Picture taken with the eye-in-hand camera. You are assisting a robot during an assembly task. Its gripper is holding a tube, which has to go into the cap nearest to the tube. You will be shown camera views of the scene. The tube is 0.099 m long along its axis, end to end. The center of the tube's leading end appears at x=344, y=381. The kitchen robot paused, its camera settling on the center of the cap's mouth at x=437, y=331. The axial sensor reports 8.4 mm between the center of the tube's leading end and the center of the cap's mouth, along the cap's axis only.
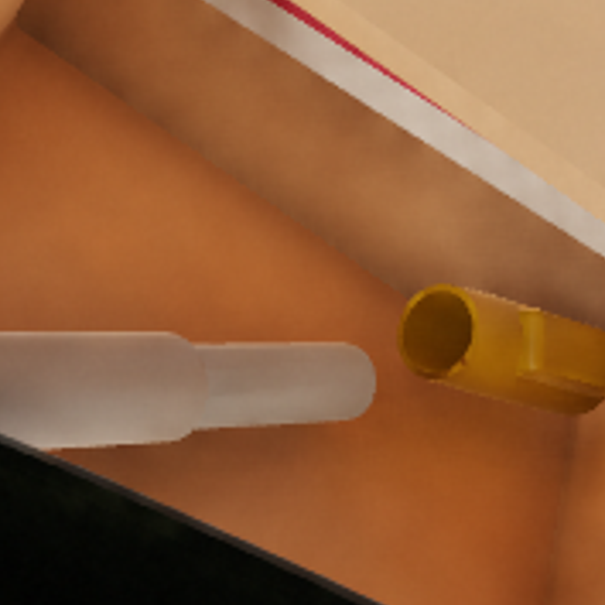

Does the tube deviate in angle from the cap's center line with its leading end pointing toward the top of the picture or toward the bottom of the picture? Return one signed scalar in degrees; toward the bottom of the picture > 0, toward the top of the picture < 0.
-9
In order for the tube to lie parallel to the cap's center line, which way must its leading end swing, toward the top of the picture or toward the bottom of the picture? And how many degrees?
Down, 9°
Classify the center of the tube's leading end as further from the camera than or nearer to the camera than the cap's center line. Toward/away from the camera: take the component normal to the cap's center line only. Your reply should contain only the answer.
Further
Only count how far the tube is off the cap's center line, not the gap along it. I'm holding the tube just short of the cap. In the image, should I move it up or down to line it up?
up
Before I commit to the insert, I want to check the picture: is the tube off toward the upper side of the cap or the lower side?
It's off toward the lower side in the picture.
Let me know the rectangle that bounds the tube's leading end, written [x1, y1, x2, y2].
[314, 343, 376, 420]
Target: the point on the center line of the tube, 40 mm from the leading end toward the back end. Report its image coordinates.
x=52, y=390
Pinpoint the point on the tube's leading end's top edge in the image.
x=351, y=343
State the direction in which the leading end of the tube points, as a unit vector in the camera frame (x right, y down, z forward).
[0.68, -0.04, 0.74]
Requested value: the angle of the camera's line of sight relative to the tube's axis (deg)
37°
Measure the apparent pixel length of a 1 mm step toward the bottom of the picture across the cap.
10.0
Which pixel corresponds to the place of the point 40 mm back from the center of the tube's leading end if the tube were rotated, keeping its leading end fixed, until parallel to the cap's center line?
x=61, y=316
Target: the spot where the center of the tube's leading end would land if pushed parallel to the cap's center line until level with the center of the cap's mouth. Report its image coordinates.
x=392, y=392
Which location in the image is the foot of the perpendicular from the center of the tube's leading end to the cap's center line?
x=390, y=318
